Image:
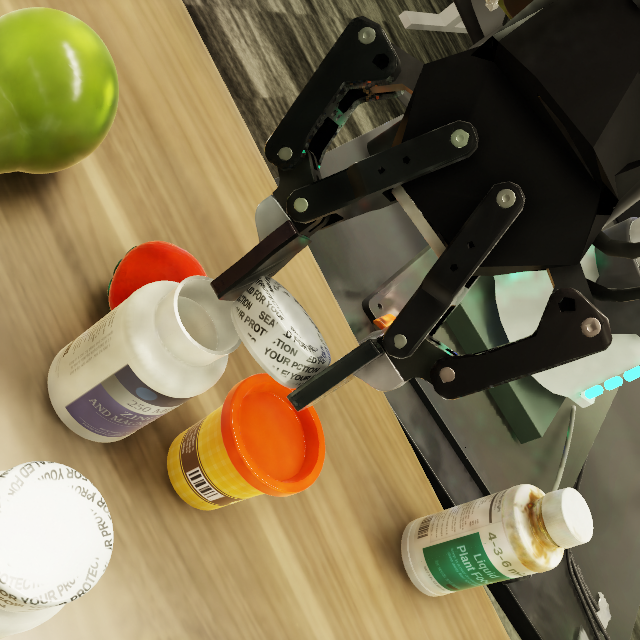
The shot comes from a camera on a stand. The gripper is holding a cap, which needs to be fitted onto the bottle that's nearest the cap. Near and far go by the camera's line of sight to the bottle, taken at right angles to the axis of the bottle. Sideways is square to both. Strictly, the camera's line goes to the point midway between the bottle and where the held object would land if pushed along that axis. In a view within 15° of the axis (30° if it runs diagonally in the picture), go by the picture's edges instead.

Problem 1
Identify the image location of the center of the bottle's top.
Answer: (210, 314)

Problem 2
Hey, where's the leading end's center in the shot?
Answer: (263, 347)

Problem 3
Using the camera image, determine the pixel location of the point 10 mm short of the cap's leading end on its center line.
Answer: (284, 331)

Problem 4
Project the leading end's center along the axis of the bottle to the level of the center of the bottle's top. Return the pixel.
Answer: (248, 356)

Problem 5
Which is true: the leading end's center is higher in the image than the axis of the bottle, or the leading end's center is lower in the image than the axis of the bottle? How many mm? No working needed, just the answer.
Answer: 20.5 mm lower

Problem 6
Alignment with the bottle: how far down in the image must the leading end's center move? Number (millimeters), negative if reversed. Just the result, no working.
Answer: -20.5

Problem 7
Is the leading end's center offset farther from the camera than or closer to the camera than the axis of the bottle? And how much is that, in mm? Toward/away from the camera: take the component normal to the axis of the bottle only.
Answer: 4.9 mm farther

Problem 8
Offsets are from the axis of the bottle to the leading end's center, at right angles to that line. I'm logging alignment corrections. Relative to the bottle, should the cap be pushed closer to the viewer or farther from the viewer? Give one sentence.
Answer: It should be pushed closer to the viewer.

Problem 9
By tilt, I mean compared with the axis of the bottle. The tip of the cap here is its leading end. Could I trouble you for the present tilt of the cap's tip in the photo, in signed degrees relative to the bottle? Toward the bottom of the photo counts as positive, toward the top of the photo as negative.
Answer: +6.3°

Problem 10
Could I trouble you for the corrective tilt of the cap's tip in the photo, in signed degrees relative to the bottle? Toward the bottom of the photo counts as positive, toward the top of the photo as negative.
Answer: -6.3°

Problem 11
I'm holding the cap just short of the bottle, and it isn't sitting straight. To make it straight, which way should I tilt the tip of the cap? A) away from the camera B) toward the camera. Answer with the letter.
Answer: A

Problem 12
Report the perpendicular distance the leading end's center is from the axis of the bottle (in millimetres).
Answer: 21.1
